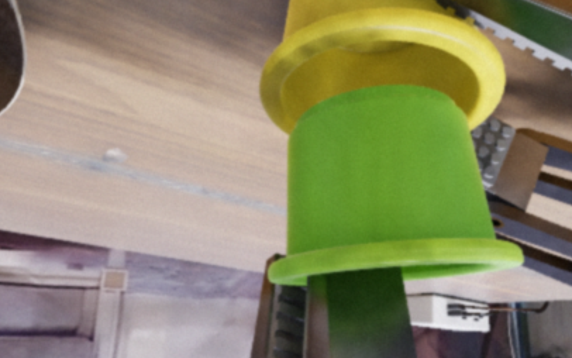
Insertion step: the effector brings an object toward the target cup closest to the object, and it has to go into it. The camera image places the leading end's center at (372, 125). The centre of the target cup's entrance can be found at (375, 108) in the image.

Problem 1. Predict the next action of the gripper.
Swing the object's rear end 6° left and 5° closer to the camera, pivoting on its leading end. Then slide it straight in.
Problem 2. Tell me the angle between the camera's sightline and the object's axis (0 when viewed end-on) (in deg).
66°
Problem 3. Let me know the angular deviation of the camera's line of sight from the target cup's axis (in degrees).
59°
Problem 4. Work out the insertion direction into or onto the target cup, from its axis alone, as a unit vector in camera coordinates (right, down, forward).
[0.07, -0.94, 0.32]
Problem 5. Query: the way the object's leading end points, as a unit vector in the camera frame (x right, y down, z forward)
[-0.05, -0.97, 0.25]
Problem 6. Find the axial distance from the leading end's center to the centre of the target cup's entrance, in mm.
4.7 mm
